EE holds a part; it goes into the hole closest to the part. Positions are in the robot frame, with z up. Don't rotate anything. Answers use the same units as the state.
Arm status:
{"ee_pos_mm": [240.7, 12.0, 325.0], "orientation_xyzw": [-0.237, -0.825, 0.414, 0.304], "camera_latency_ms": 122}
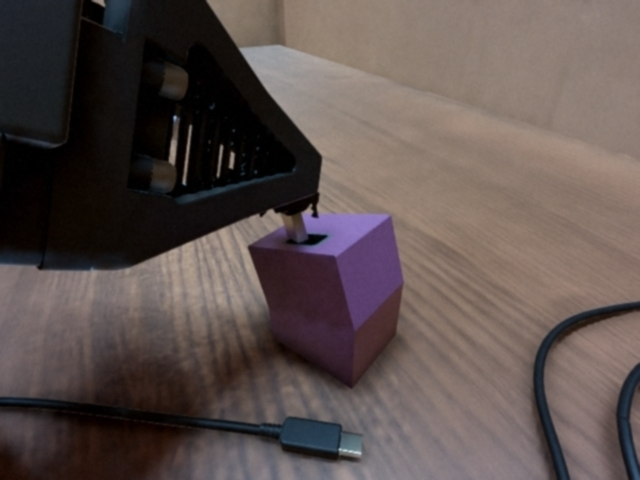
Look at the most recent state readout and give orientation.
[-0.237, -0.825, 0.414, 0.304]
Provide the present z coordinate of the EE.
325.0
